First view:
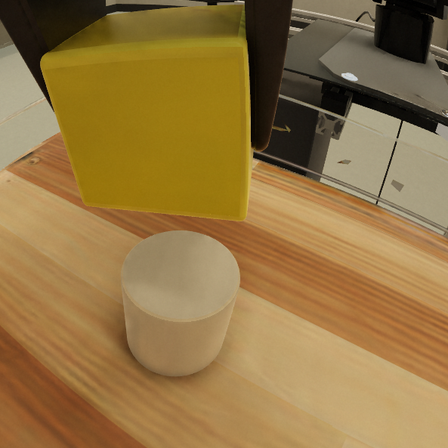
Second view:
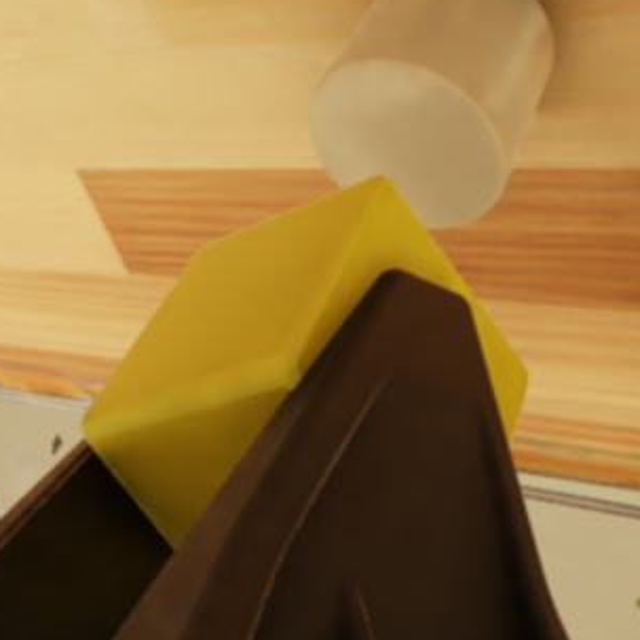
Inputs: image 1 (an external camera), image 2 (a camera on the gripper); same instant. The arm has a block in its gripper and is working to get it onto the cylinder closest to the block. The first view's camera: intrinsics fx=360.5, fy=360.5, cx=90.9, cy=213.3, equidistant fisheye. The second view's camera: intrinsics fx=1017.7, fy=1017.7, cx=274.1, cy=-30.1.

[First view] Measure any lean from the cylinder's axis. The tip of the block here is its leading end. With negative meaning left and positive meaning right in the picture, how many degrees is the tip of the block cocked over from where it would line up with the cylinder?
6°

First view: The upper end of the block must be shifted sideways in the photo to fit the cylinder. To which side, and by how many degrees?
Right, 6°

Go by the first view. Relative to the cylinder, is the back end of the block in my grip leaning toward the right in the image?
No

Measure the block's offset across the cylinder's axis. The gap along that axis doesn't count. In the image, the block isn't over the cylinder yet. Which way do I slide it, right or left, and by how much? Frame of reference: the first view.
Right, 1 mm

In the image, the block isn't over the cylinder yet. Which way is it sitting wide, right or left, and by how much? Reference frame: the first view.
Left, 1 mm

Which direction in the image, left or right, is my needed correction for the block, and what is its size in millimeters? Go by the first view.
Right, 1 mm

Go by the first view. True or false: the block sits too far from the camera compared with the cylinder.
True

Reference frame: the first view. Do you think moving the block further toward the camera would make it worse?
No

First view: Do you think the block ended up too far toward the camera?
No

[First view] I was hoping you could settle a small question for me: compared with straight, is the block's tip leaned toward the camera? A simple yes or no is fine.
No
